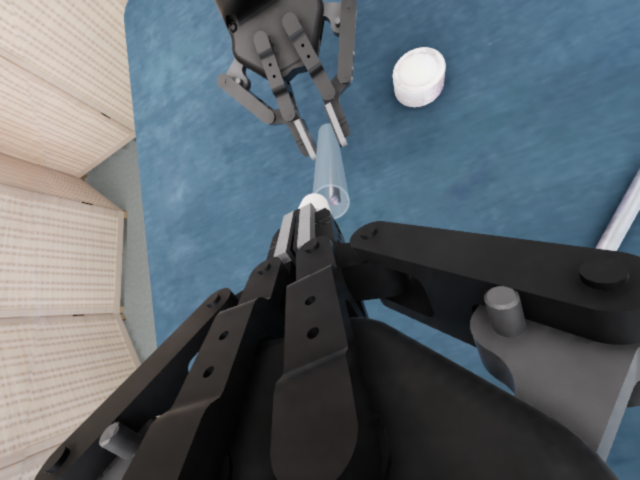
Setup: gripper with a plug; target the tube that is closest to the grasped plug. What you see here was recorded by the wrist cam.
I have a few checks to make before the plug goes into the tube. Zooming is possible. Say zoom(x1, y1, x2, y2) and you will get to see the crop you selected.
zoom(260, 150, 370, 260)
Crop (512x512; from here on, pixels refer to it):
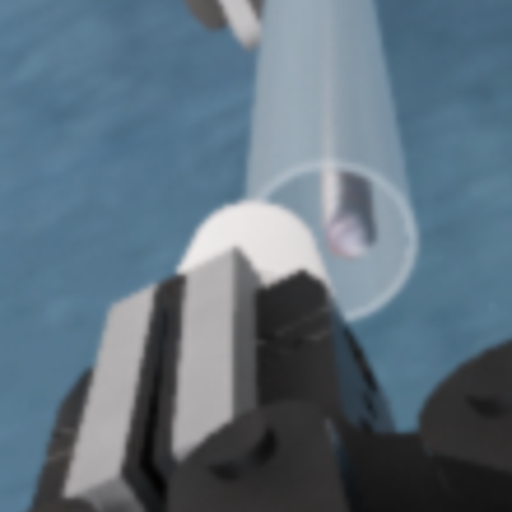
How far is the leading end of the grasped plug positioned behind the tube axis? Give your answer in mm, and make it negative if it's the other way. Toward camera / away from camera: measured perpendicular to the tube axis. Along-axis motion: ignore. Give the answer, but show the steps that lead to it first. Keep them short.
Leading end at [254, 261], tube at [329, 246]
Gap along the axis ≈ 1.7 mm
Pushed straight in, it lands at [254, 255]
Its miss has a component of 10.0 px away from the viewer
Scale that way ≈ 7.75 px/mm
Offset = 10.0 / 7.75 = 1.3 mm
Final answer: +1.3
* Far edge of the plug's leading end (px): [254, 319]
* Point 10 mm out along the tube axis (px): [330, 281]
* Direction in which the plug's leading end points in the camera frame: [0.01, -0.49, 0.87]
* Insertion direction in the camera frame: [0.01, -0.51, 0.86]
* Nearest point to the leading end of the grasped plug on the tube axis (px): [329, 251]
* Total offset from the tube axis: 8.9 mm
